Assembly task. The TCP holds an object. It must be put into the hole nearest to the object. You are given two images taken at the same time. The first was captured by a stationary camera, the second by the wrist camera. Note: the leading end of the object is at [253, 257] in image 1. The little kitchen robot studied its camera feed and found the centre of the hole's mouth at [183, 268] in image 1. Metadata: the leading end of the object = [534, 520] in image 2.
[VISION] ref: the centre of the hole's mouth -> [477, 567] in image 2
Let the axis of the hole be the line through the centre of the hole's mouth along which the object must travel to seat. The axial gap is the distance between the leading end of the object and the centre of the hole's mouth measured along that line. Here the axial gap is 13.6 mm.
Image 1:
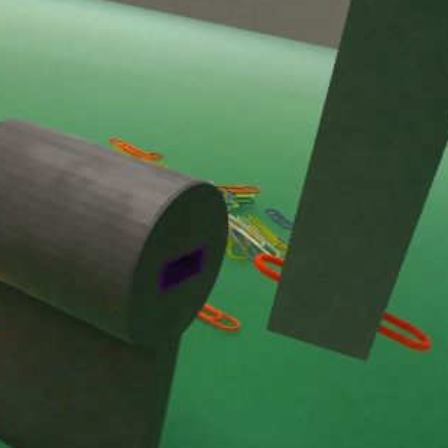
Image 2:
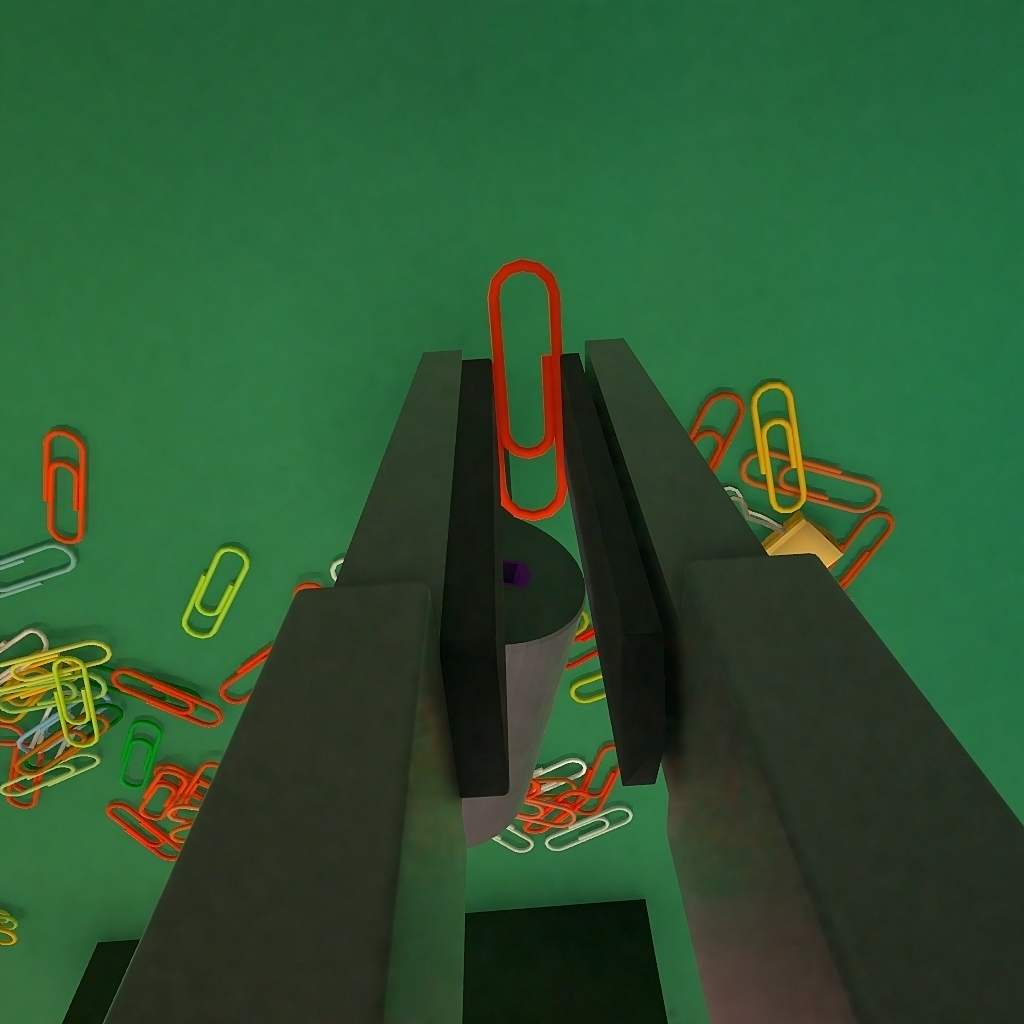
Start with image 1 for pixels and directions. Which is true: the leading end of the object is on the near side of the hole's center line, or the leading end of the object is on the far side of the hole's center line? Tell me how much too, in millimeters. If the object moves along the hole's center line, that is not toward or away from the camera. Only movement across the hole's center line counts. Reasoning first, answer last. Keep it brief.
Image 1: leading end at [253, 257], hole at [183, 268]
Image 2: leading end at [534, 520], hole at [477, 567]
Let g be the gap along the axis, d the offset away from image 1's camera, and s the offset downward in image 1
s ≈ -5.5 mm
In image 1 it looks 8.7 mm out along the axis: 0.89 g + 0.45 d + 0.01 s = 8.7
In image 2 it looks 5.1 mm across the axis (right is positive): -0.93 d + 0.36 s = 5.1
Solving: g = 13.7 mm, d = -7.6 mm
=> Near side, 7.6 mm
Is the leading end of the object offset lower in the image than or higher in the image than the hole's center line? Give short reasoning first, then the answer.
Leading end at [253, 257], hole at [183, 268]
Gap along the axis ≈ 13.6 mm
Pushed straight in, it lands at [175, 227]
Its miss has a component of 34.8 px toward the top of the picture
Scale that way ≈ 6.38 px/mm
Offset = 34.8 / 6.38 = 5.5 mm
=> Higher
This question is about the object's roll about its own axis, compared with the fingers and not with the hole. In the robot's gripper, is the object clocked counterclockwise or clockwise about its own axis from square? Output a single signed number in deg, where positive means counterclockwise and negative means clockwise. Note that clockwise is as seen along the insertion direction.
-7
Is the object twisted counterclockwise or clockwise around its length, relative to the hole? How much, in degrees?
Clockwise, 6°
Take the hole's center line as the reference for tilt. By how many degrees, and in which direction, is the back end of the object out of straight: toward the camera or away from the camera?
18°, away from the camera
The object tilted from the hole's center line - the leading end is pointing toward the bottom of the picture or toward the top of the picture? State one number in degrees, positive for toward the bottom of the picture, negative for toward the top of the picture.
-5
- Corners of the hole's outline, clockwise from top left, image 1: [165, 265], [203, 247], [199, 270], [161, 290]
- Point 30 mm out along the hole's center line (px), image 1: [355, 338]
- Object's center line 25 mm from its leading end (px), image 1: [413, 336]
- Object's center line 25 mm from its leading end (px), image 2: [518, 287]
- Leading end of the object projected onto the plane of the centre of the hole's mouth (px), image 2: [511, 614]
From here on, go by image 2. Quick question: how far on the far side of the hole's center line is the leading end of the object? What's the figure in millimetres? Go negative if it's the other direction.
-7.6
